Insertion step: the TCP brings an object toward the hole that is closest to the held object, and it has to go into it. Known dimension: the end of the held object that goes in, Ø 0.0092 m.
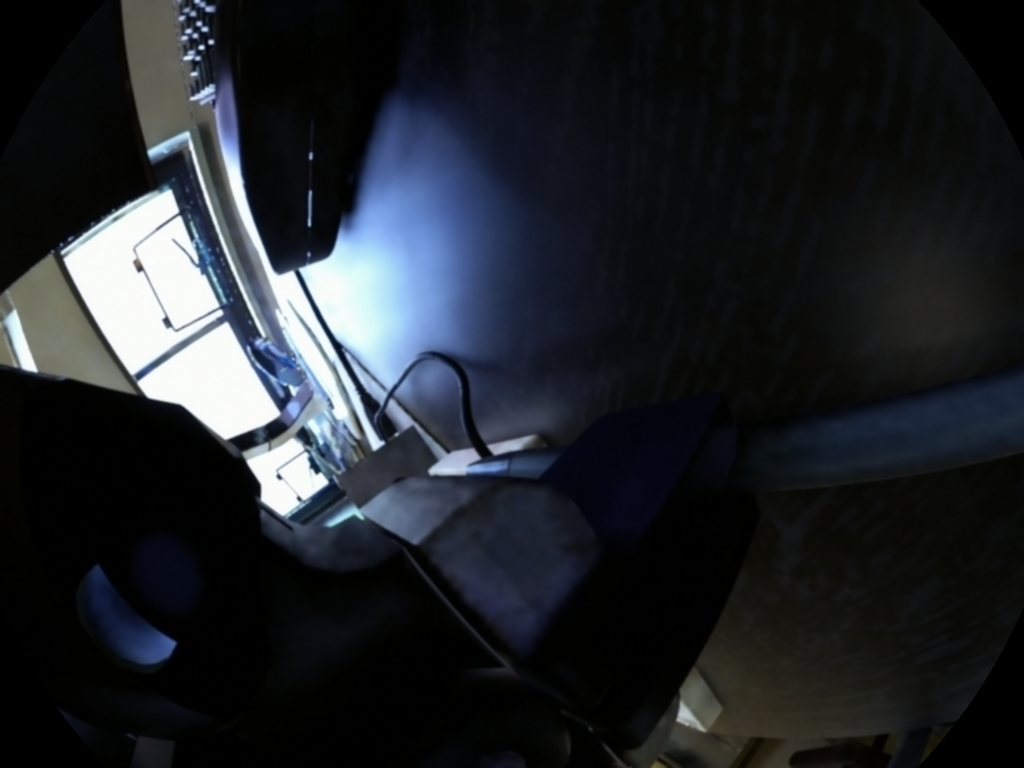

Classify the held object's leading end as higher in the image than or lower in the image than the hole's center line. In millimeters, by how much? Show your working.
Leading end at (472, 471), hole at (402, 487)
Gap along the axis ≈ 143.5 mm
Pushed straight in, it lands at (402, 486)
Its miss has a component of 0.8 px up in the image
Scale that way ≈ 1.63 px/mm
Offset = 0.8 / 1.63 = 0.5 mm
Answer: 0.5 mm higher
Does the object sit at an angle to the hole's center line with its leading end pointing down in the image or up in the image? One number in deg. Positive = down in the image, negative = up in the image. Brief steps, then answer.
Leading end at (472, 471)
50 mm back along its center line: (640, 466)
If it were straight, that would be at (582, 443)
The difference has a component of 19.7 px down in the image
At about 6.77 px/mm, that's 19.7 / 6.77 = 2.9 mm
Its back end leans asin(2.9 / 50) = 3° that way, so its leading end points up in the image
Answer: -3
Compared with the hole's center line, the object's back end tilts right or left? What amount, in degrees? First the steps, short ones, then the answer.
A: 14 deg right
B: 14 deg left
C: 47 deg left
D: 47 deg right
Leading end at (472, 471)
50 mm back along its center line: (640, 466)
If it were straight, that would be at (582, 443)
The difference has a component of 64.0 px right
At about 5.34 px/mm, that's 64.0 / 5.34 = 12.0 mm
Its back end leans asin(12.0 / 50) = 14° that way, so its leading end points left
Answer: A
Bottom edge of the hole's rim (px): (402, 497)
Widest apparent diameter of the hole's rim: 21 px
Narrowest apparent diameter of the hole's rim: 20 px
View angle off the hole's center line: 7 deg
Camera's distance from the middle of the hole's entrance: 23.9 cm
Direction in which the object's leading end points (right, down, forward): [-0.60, 0.19, 0.78]
